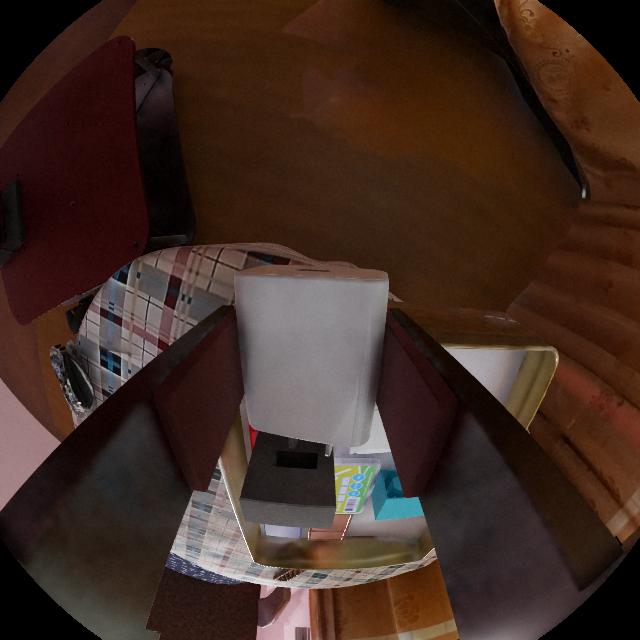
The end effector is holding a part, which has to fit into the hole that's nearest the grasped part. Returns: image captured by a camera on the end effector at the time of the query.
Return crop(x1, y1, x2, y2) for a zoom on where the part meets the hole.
crop(220, 280, 420, 480)
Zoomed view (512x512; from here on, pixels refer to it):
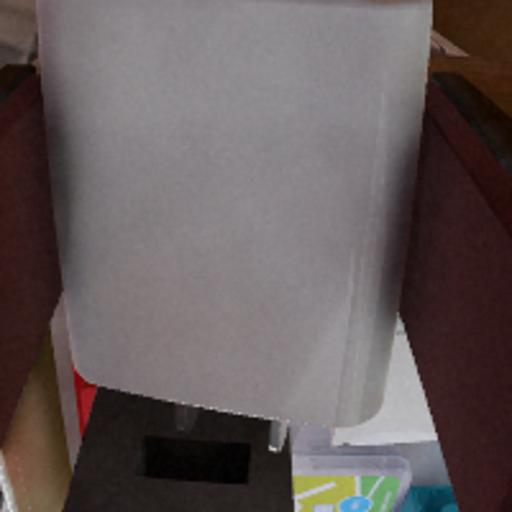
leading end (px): (232, 435)
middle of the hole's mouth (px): (194, 460)
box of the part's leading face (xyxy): [176, 412, 288, 460]
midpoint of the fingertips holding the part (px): (230, 177)
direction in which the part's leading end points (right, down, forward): [-0.02, 0.95, 0.31]
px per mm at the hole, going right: 7.4
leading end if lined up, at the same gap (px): (194, 445)
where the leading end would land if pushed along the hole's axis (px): (231, 450)
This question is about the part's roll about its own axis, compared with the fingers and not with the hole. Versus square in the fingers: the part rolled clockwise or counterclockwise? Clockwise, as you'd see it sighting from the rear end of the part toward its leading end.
clockwise
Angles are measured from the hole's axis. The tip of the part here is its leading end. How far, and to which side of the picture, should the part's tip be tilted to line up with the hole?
3° to the left
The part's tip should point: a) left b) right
a
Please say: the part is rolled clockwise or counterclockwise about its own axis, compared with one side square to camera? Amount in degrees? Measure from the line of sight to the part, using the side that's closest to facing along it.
clockwise, 16°
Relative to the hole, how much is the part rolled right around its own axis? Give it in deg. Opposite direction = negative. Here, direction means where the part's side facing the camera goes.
-15
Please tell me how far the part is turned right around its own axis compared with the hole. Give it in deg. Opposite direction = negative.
-15
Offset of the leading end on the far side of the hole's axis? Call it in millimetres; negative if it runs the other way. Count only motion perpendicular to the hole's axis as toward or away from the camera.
2.2
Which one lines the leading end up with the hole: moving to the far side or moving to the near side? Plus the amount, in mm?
near side, 2.2 mm
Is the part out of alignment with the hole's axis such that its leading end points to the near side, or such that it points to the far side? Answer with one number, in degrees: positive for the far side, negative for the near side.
-1
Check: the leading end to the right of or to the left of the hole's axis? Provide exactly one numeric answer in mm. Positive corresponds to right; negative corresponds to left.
5.0
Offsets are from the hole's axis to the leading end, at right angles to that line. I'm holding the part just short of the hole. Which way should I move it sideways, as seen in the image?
Left.
